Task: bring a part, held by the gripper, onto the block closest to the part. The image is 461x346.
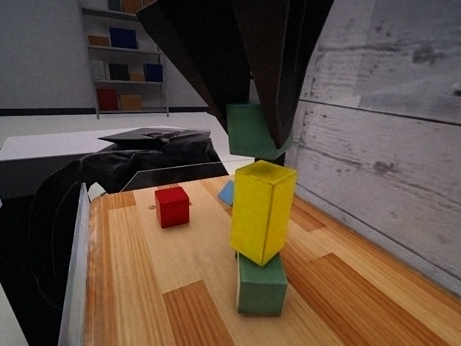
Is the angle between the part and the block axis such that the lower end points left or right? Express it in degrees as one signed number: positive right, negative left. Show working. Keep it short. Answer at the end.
Lower end at (261, 150)
20 mm back along its center line: (261, 117)
If it were straight, that would be at (265, 117)
The difference has a component of 4.6 px left
At about 1.74 px/mm, that's 4.6 / 1.74 = 2.6 mm
Its top leans asin(2.6 / 20) = 7° that way, so its lower end points right
Final answer: +7
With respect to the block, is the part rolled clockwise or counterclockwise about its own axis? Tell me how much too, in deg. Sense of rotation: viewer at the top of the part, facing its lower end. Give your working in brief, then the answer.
Across its lower end, its midline runs from (241, 148) to (284, 152)
Matched to the block, that would run from (243, 147) to (283, 153)
So it's rolled about 8° counterclockwise
Final answer: counterclockwise, 8 degrees
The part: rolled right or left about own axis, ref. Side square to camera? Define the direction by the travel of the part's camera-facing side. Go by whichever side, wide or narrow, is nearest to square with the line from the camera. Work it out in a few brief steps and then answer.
Across its lower end, its midline runs from (241, 148) to (284, 152)
Square to the camera, that would run from (238, 151) to (286, 149)
So it's rolled about 27° left
Final answer: left
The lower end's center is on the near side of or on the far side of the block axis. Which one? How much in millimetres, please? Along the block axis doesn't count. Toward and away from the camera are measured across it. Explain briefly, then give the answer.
Lower end at (261, 150), block at (266, 169)
Gap along the axis ≈ 11.8 mm
Pushed straight on, it lands at (260, 168)
Its miss has a component of 0.6 px to the far side
Scale that way ≈ 0.58 px/mm
Offset = 0.6 / 0.58 = 1.0 mm
Final answer: far side, 1.0 mm
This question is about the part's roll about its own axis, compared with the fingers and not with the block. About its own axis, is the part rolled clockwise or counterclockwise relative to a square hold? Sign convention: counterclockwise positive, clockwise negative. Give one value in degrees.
+9
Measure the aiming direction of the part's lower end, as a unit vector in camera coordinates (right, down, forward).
[0.08, 0.93, 0.37]
